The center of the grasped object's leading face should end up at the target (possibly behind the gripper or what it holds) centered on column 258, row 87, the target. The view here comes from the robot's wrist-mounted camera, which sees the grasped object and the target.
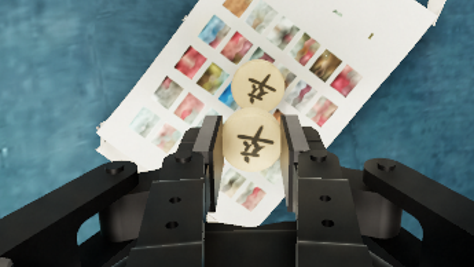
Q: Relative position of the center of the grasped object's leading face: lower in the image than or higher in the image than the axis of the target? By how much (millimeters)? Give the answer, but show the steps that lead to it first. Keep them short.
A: Leading end at [251, 135], target at [258, 87]
Gap along the axis ≈ 21.7 mm
Pushed straight on, it lands at [251, 122]
Its miss has a component of 34.8 px down in the image
Scale that way ≈ 2.08 px/mm
Offset = 34.8 / 2.08 = 16.7 mm
Final answer: 16.7 mm lower
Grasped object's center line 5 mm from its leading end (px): [251, 139]
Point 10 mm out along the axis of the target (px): [258, 91]
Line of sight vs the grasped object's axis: 21 degrees
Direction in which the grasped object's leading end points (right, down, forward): [-0.02, -0.25, 0.97]
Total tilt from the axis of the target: 5 degrees
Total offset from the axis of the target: 17.0 mm
